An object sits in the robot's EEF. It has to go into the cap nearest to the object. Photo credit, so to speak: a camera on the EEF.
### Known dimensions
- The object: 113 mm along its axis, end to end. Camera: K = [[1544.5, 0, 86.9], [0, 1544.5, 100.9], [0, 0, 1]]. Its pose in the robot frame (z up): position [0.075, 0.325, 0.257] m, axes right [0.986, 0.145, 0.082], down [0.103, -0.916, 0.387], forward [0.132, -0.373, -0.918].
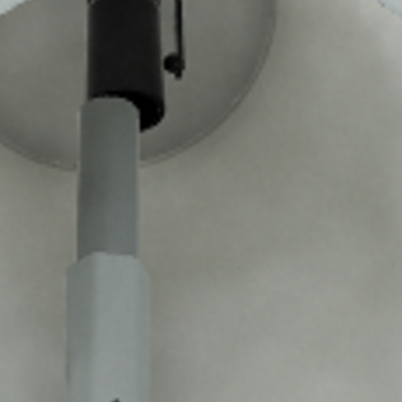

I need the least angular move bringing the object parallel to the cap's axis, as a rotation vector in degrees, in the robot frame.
[0, 1, 0]
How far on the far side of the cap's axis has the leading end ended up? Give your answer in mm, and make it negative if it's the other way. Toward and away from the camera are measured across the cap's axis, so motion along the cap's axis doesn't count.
-3.1
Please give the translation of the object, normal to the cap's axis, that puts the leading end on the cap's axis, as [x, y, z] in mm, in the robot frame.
[3.1, -2.1, -1.4]
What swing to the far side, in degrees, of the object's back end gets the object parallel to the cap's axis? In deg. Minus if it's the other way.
0
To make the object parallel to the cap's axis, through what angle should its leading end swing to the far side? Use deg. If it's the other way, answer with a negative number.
0
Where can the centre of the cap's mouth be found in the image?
[125, 112]
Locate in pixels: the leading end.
[108, 113]
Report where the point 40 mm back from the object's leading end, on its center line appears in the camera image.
[107, 358]
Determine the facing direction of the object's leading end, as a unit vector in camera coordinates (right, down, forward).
[0.01, -0.82, 0.58]
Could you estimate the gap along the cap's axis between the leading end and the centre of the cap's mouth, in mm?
2.4 mm
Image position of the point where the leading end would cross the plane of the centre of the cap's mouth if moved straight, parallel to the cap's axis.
[108, 100]
